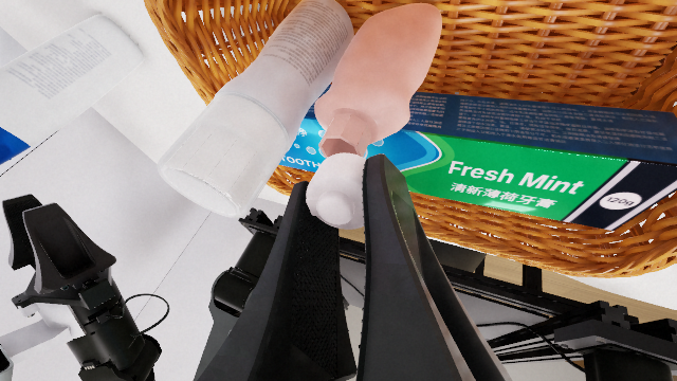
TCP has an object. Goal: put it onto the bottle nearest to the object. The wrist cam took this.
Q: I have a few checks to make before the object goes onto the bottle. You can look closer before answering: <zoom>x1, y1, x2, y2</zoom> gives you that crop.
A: <zoom>270, 80, 440, 250</zoom>
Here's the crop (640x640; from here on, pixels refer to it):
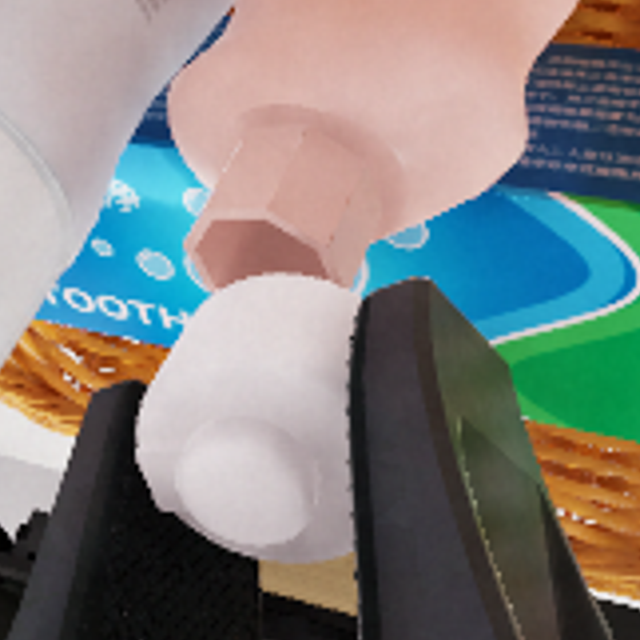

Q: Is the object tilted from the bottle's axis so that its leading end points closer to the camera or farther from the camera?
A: farther

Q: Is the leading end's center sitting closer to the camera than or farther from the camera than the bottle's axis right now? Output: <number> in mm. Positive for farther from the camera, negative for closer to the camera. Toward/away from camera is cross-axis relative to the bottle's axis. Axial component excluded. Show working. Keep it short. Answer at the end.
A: Leading end at [300, 378], bottle at [264, 271]
Gap along the axis ≈ 14.9 mm
Pushed straight on, it lands at [346, 271]
Its miss has a component of 33.7 px closer to the camera
Scale that way ≈ 5.48 px/mm
Offset = 33.7 / 5.48 = 6.1 mm
Answer: -6.1

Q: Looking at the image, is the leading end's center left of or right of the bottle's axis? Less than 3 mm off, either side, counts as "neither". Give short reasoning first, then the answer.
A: Leading end at [300, 378], bottle at [264, 271]
Gap along the axis ≈ 14.9 mm
Pushed straight on, it lands at [346, 271]
Its miss has a component of 74.3 px right
Scale that way ≈ 8.88 px/mm
Offset = 74.3 / 8.88 = 8.4 mm
Answer: right

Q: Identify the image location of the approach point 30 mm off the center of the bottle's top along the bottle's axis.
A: [159, 490]

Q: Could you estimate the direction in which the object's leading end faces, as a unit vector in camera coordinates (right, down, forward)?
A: [0.27, -0.60, 0.75]
